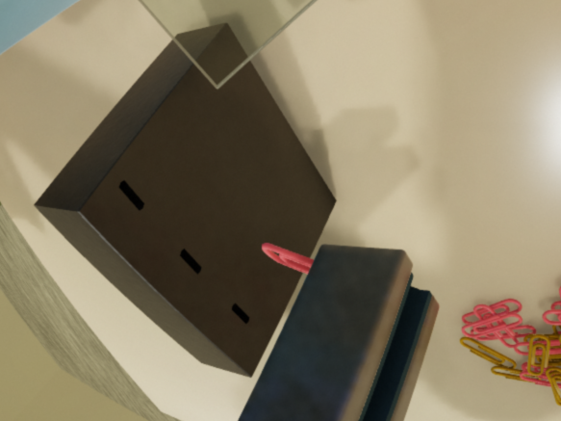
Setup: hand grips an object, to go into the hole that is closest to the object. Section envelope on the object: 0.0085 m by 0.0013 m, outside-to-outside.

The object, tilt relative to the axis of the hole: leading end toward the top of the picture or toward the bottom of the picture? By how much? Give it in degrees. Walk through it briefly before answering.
Leading end at [264, 249]
10 mm back along its center line: [292, 260]
If it were straight, that would be at [297, 252]
The difference has a component of 8.3 px toward the bottom of the picture
At about 4.14 px/mm, that's 8.3 / 4.14 = 2.0 mm
Its tail end leans asin(2.0 / 10) = 12° that way, so its leading end points toward the top of the picture
Answer: 12° up

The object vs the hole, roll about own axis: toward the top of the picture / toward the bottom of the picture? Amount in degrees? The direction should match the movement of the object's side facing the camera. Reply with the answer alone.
4° down

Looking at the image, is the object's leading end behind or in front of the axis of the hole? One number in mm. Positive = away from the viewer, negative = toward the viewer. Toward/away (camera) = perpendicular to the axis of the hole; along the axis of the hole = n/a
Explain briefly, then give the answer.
Leading end at [264, 249], hole at [190, 261]
Gap along the axis ≈ 24.2 mm
Pushed straight in, it lands at [196, 241]
Its miss has a component of 3.2 px away from the viewer
Scale that way ≈ 2.6 px/mm
Offset = 3.2 / 2.6 = 1.2 mm
Answer: +1.2

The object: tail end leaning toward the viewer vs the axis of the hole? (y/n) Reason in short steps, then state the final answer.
If it were straight, the object would be seen about 51° from end-on
It's seen about 46° from end-on
Its tail end leans 51 - 46 = 5° toward the viewer, so its leading end points away from the viewer
Answer: yes

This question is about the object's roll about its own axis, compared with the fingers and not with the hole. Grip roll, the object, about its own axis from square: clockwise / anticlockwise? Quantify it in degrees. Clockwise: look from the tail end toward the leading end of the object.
1° anticlockwise

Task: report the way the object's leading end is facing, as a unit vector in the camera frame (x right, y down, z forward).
[-0.71, -0.05, 0.70]
